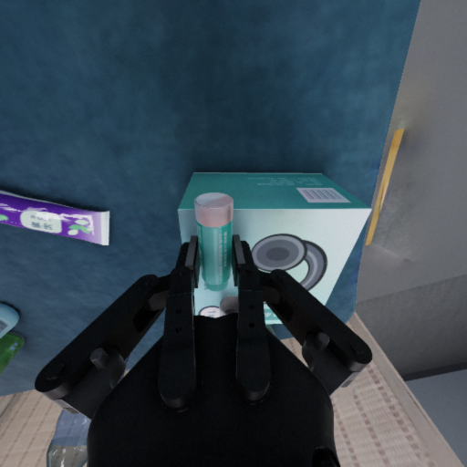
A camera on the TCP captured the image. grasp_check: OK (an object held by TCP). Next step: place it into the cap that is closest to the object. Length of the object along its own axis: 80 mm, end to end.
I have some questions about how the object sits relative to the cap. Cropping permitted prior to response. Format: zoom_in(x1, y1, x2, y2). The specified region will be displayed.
zoom_in(140, 210, 310, 380)
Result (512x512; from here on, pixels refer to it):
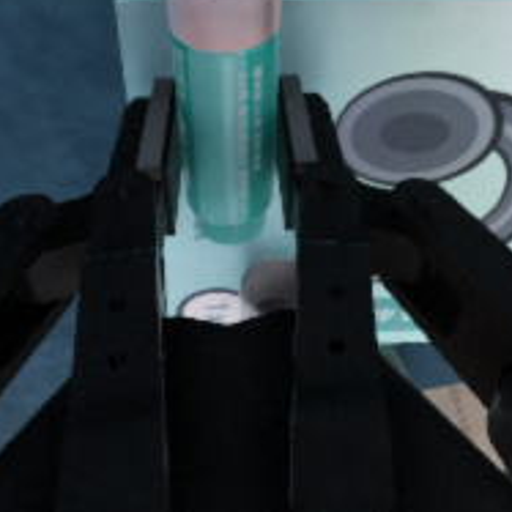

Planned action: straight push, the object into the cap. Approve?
No. Move the object 14.9 mm right and 2.8 mm away from the camera. Then guide it straight in.
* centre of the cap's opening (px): (277, 286)
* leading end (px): (231, 216)
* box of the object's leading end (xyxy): [195, 191, 266, 245]
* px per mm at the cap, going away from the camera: 2.5
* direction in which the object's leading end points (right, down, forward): [-0.03, 0.83, 0.56]
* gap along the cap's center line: 36.4 mm
